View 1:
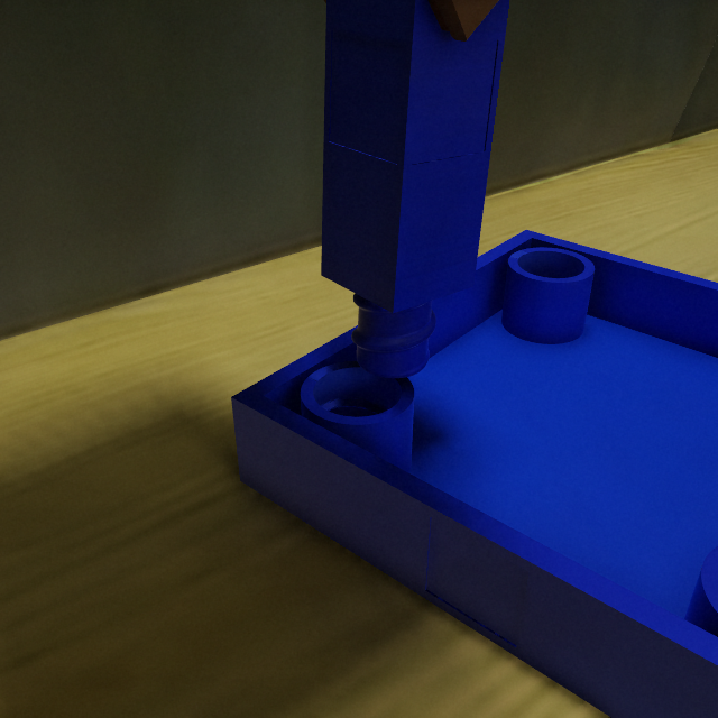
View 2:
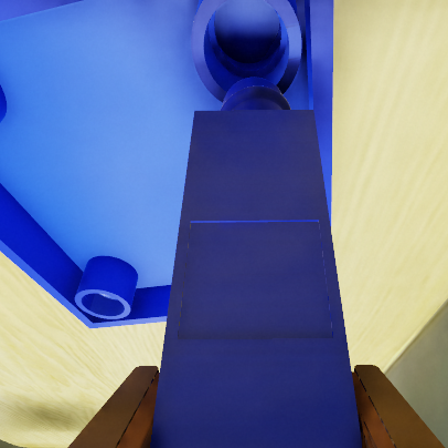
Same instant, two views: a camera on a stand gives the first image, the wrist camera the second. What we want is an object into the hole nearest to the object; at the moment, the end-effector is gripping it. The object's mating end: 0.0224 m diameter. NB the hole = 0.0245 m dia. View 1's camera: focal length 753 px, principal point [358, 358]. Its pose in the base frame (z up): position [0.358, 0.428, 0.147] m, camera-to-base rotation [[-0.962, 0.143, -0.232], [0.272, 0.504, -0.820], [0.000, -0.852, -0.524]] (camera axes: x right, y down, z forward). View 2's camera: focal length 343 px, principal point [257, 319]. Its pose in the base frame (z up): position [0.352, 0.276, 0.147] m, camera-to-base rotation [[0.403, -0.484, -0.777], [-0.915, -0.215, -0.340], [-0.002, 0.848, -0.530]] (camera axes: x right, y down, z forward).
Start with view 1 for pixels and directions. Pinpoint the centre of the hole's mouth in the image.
[357, 390]
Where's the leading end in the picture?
[391, 361]
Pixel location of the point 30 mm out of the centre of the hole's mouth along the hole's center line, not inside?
[357, 293]
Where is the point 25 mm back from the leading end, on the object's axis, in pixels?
[397, 281]
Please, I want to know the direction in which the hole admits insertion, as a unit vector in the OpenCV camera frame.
[0.00, 0.85, 0.52]
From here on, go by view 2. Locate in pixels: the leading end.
[253, 110]
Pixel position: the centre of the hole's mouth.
[246, 52]
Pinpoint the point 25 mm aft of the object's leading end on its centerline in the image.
[254, 162]
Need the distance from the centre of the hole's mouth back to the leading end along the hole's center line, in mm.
3 mm
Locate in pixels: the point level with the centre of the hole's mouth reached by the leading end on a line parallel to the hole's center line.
[254, 105]
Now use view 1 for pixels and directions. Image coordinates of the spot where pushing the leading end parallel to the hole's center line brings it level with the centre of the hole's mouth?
[391, 370]
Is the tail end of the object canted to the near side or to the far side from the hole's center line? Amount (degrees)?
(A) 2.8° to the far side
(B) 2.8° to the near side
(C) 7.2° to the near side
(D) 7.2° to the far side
A
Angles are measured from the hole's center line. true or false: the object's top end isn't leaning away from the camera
false
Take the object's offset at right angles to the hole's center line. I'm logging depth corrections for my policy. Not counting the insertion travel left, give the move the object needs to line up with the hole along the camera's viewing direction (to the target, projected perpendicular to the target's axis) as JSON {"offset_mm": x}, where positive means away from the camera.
{"offset_mm": -11}
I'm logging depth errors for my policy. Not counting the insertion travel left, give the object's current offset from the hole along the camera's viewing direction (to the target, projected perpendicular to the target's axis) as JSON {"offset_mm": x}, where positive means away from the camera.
{"offset_mm": 11}
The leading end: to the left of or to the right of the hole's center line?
right
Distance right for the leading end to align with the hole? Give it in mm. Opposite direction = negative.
-10
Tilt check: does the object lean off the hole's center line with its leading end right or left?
left
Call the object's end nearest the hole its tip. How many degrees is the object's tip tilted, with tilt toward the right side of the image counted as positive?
-2.4°
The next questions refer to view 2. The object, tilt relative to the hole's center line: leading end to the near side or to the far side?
near side
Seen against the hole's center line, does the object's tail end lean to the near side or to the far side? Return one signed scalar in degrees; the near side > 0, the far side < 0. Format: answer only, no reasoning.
-3.6
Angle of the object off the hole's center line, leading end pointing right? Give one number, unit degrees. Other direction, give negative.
-0.7
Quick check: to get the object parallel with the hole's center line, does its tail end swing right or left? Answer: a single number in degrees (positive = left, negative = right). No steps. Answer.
0.7
